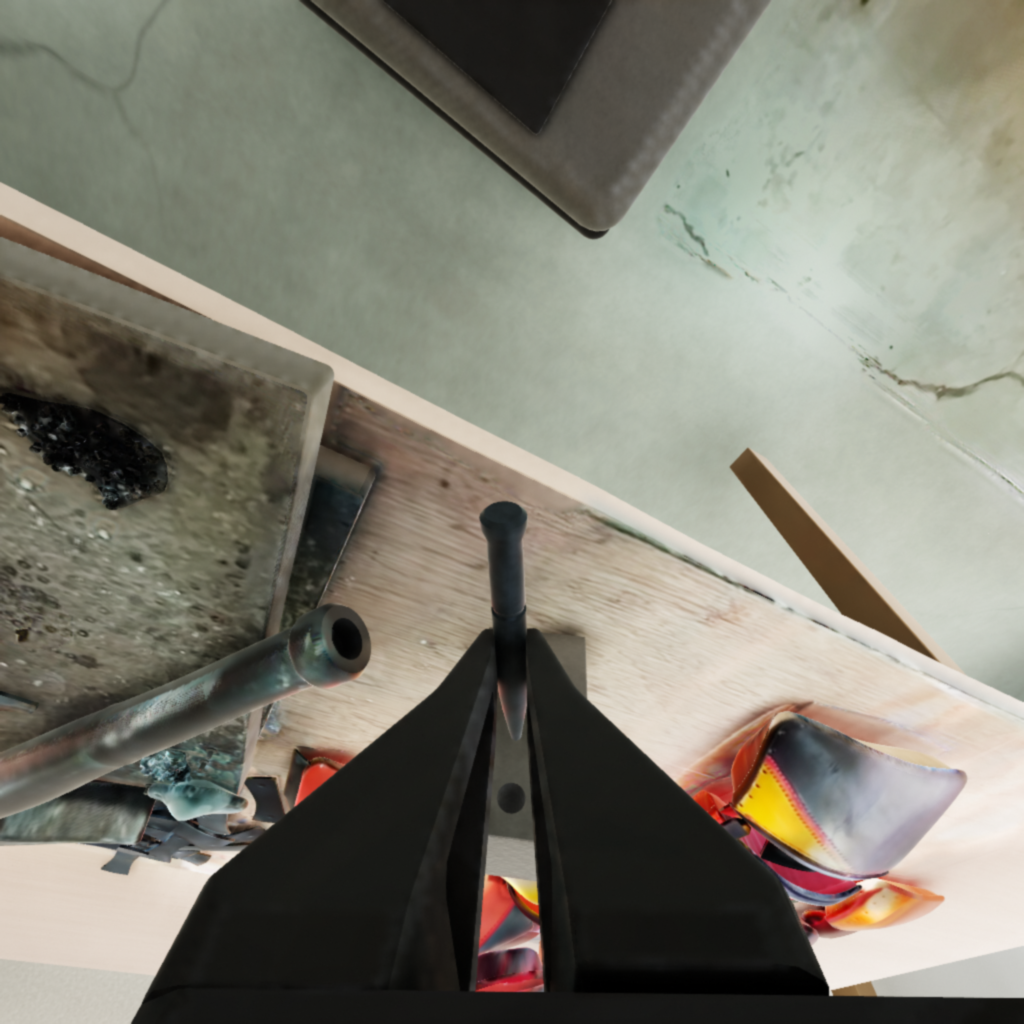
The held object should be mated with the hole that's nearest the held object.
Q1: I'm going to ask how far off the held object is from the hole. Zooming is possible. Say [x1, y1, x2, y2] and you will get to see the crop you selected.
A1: [410, 640, 600, 830]
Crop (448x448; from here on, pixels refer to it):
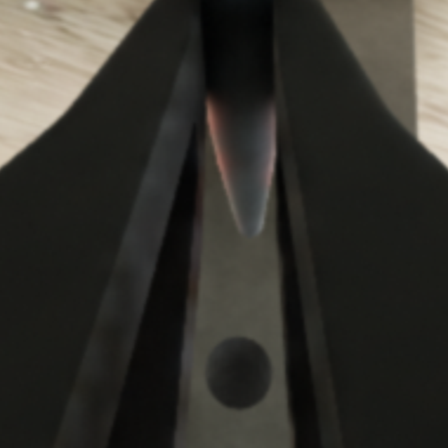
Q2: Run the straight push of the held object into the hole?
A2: Not yet. Swing the held object's rear end 4° right, pivoting on its leading end. Shift the held object 4.0 mm to the near side. Then guide it straight in.
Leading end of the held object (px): [250, 225]
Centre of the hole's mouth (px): [238, 372]
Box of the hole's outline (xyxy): [205, 336, 272, 409]
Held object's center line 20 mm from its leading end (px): [244, 127]
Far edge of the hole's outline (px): [241, 336]
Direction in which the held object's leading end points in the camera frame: [0.03, 0.82, 0.58]
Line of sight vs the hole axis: 23°
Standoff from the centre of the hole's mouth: 29.4 mm
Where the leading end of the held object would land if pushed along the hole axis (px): [241, 341]
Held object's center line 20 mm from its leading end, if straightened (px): [257, 127]
